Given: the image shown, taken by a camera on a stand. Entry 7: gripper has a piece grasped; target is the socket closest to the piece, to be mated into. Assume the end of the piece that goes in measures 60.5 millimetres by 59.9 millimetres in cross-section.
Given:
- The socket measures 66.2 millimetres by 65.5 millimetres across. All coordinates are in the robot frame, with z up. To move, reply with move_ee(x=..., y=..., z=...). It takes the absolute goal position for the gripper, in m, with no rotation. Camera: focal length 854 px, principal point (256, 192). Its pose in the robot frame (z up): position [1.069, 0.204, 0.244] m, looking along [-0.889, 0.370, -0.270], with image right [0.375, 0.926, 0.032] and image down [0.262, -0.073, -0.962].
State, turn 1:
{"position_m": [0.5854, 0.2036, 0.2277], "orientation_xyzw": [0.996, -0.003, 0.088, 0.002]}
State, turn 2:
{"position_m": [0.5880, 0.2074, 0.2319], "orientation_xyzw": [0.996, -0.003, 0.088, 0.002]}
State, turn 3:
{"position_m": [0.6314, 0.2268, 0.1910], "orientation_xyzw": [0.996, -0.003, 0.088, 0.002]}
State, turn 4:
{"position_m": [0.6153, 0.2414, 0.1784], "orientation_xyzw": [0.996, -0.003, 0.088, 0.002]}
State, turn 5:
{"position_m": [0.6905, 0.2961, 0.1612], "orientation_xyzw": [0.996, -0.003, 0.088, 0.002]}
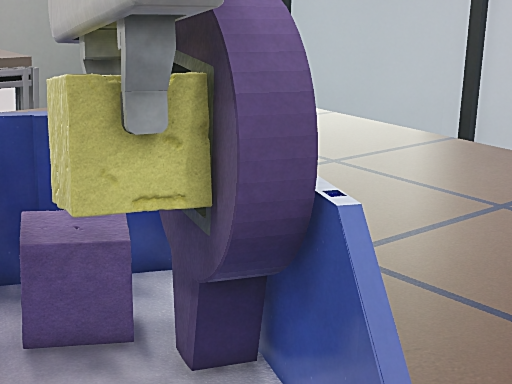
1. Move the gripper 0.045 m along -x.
move_ee(x=0.6455, y=0.2961, z=0.1612)
